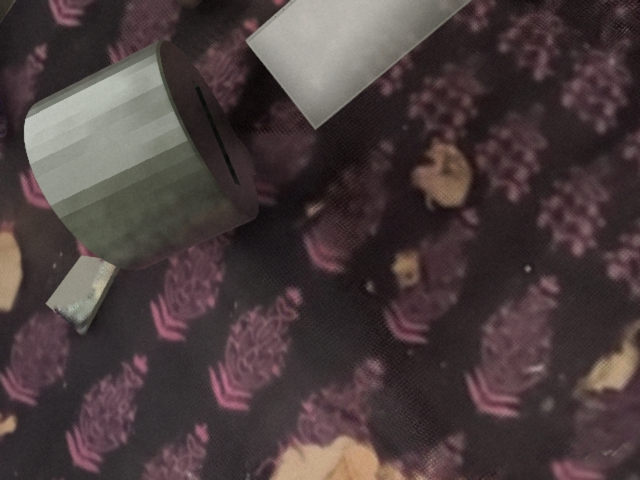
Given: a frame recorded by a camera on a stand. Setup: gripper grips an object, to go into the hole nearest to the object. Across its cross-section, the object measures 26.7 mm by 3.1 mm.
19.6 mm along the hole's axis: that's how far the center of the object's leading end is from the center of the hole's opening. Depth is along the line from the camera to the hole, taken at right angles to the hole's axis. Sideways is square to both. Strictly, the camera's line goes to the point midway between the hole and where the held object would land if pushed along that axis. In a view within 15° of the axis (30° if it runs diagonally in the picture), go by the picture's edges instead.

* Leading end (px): (281, 86)
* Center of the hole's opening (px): (216, 133)
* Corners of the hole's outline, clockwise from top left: (191, 79), (198, 86), (240, 186), (234, 183)
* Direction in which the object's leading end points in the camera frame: [-0.78, 0.62, 0.10]
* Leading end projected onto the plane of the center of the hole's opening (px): (210, 120)
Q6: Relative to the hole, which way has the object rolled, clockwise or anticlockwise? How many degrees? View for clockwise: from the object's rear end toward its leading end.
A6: Anticlockwise, 13 deg
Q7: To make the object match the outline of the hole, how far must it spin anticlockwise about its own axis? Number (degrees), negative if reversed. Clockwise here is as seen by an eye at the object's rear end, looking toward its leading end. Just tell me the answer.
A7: -13
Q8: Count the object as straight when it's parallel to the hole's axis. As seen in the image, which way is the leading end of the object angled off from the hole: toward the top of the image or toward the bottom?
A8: bottom
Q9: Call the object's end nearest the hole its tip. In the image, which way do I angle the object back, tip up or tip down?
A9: Tip up
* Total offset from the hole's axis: 3.5 mm
